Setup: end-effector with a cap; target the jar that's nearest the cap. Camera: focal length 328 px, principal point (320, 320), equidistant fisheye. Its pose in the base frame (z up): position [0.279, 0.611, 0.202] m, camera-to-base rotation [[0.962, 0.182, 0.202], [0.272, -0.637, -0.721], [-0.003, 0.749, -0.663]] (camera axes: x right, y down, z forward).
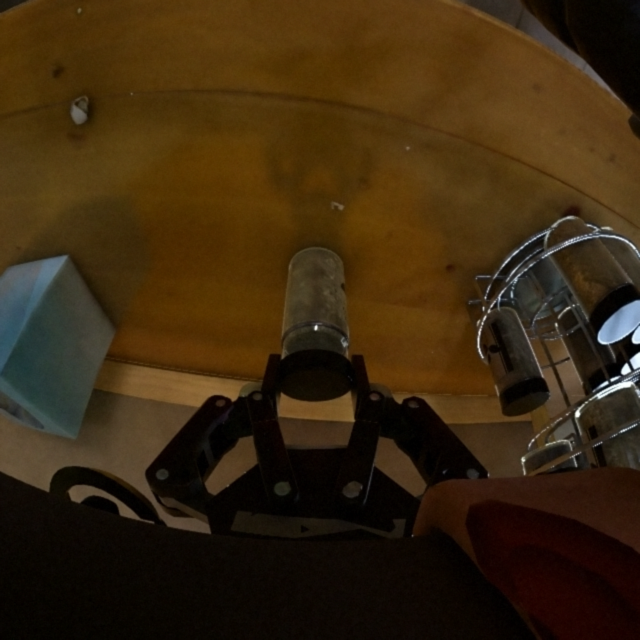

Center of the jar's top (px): (315, 360)
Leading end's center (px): (314, 368)
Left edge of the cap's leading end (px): (278, 368)
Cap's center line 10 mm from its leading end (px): (315, 383)
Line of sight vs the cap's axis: 61°
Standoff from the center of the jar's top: 4.4 mm
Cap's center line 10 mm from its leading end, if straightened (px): (314, 382)
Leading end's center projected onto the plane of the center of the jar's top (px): (315, 362)
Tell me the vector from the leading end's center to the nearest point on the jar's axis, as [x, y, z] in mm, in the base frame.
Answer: [-0.6, 2.3, 0.0]
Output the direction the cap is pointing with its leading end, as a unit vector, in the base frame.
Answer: [-0.04, 0.05, -1.00]
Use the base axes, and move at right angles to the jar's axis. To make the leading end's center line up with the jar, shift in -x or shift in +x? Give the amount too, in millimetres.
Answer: -x, 0.6 mm
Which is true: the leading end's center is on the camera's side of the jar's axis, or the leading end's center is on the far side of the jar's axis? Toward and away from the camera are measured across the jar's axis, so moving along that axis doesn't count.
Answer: Far side
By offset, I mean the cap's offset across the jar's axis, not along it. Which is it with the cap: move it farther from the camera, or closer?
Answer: Move it closer to the camera, 2.4 mm.
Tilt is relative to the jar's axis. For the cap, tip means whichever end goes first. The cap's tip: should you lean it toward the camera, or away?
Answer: away
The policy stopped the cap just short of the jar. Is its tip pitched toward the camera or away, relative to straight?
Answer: Its tip is pitched toward the camera.
